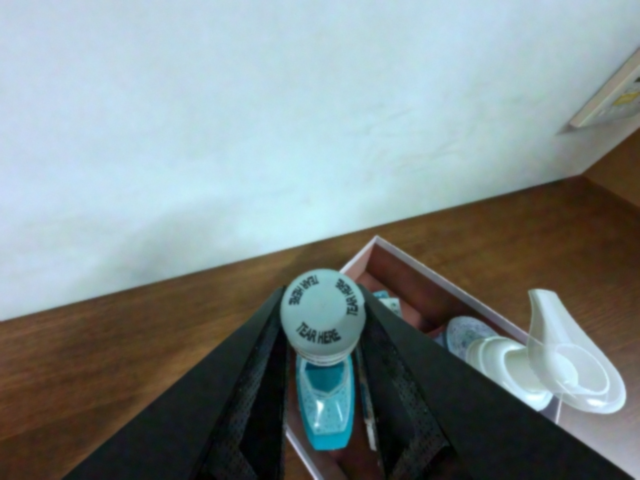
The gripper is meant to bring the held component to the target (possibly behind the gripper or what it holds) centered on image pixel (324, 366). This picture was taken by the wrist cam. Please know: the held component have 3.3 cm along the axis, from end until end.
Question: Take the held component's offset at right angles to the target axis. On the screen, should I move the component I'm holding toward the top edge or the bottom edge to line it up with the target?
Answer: bottom
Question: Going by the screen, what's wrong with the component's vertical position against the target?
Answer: It's high
